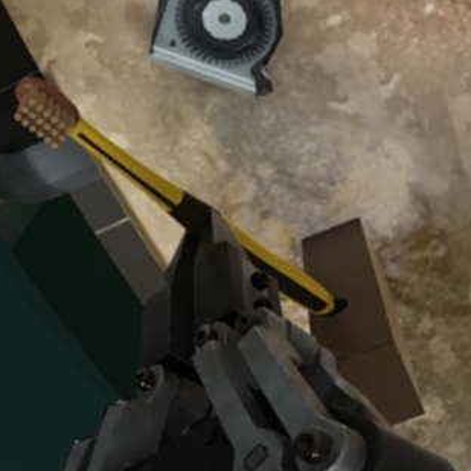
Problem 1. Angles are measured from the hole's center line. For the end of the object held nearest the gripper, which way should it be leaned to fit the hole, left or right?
right

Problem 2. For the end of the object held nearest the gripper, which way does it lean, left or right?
left

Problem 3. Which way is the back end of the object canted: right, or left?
It's canted left.

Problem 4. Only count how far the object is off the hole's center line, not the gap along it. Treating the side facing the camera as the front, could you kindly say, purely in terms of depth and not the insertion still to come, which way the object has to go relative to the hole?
Toward the back

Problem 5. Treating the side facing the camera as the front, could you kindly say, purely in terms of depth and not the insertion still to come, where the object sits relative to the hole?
In front of it

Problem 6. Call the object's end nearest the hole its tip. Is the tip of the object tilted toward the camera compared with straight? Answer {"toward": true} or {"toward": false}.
{"toward": false}
